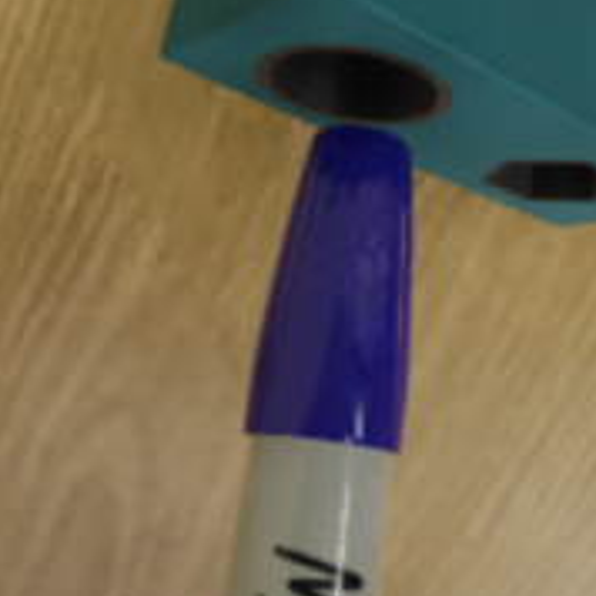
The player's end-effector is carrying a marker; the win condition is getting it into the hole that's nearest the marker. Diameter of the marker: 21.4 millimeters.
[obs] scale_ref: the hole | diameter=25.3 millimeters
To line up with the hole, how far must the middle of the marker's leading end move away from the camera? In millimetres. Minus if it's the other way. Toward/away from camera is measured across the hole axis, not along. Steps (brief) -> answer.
Leading end at [360, 147], hole at [353, 88]
Gap along the axis ≈ 7.0 mm
Pushed straight in, it lands at [367, 104]
Its miss has a component of 13.9 px away from the camera
Scale that way ≈ 2.46 px/mm
Offset = 13.9 / 2.46 = 5.7 mm
=> -5.7
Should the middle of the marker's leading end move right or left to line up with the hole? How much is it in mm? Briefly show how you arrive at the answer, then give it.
Leading end at [360, 147], hole at [353, 88]
Gap along the axis ≈ 7.0 mm
Pushed straight in, it lands at [367, 104]
Its miss has a component of 16.5 px right
Scale that way ≈ 6.69 px/mm
Offset = 16.5 / 6.69 = 2.5 mm
=> 2.5 mm left
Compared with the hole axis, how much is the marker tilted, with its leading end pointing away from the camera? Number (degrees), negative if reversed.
7
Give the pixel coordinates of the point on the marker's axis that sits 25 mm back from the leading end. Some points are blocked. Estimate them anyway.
[339, 308]
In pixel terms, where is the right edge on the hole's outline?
[438, 101]
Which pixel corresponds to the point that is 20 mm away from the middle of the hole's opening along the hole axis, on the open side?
[332, 219]
